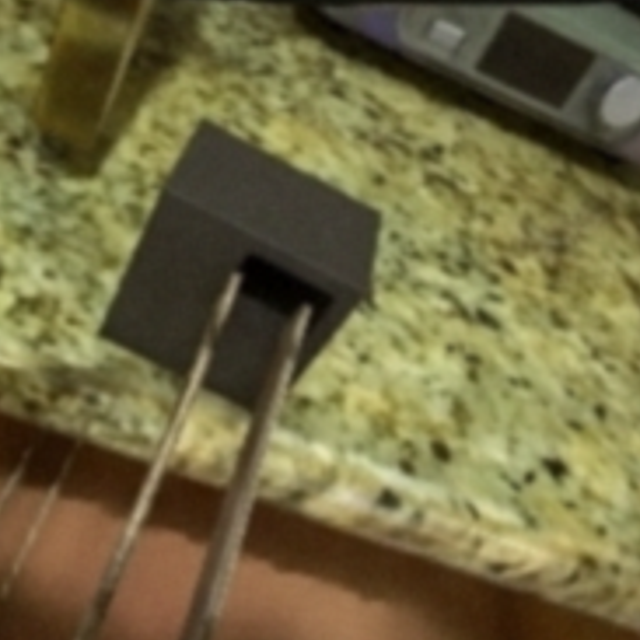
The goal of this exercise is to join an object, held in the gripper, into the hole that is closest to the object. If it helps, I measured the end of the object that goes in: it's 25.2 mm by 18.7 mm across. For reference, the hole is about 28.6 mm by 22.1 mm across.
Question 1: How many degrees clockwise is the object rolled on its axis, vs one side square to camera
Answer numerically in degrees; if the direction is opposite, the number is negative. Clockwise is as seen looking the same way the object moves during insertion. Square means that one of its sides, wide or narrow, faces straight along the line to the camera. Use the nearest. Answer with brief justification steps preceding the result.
Across its leading end, its midline runs from (224, 291) to (299, 326)
Square to the camera, that would run from (222, 295) to (301, 322)
So it's rolled about 8° clockwise
Answer: 8

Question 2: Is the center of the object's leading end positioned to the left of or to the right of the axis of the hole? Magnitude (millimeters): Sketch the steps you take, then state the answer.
Leading end at (261, 308), hole at (274, 301)
Gap along the axis ≈ 2.2 mm
Pushed straight in, it lands at (263, 304)
Its miss has a component of 10.2 px to the left
Scale that way ≈ 3.37 px/mm
Offset = 10.2 / 3.37 = 3.0 mm
Answer: 3.0 mm left

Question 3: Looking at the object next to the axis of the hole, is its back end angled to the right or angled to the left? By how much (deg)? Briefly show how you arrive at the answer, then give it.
Leading end at (261, 308)
50 mm back along its center line: (218, 426)
If it were straight, that would be at (222, 426)
The difference has a component of 4.0 px to the left
At about 3.96 px/mm, that's 4.0 / 3.96 = 1.0 mm
Its back end leans asin(1.0 / 50) = 1° that way, so its leading end points to the right
Answer: 1° left

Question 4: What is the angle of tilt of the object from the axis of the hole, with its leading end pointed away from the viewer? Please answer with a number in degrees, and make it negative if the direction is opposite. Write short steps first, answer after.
Leading end at (261, 308)
50 mm back along its center line: (218, 426)
If it were straight, that would be at (222, 426)
The difference has a component of 1.3 px away from the viewer
At about 2.66 px/mm, that's 1.3 / 2.66 = 0.5 mm
Its back end leans asin(0.5 / 50) = 1° that way, so its leading end points toward the viewer
Answer: -1

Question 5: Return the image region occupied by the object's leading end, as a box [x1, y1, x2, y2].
[213, 269, 312, 345]

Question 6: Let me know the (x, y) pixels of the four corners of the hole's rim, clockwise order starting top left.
(248, 252), (336, 297), (298, 346), (216, 304)

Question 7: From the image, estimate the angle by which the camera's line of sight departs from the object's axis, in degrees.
39

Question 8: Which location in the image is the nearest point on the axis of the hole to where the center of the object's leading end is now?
(273, 305)
